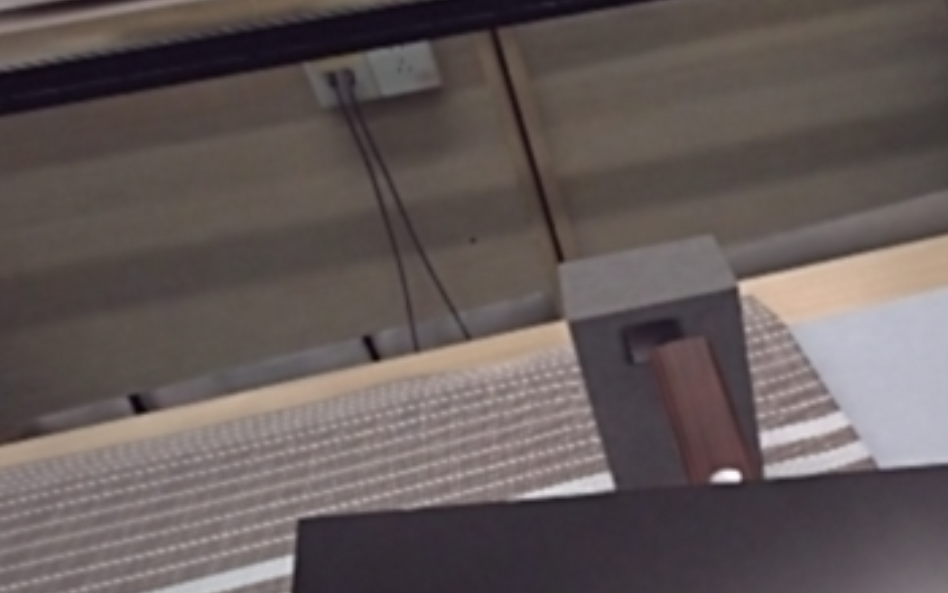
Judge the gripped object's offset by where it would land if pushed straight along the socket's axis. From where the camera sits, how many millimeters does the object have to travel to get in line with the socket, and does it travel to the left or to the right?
5.6 mm, to the left

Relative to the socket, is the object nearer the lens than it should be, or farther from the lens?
Nearer

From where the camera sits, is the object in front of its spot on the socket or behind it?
in front
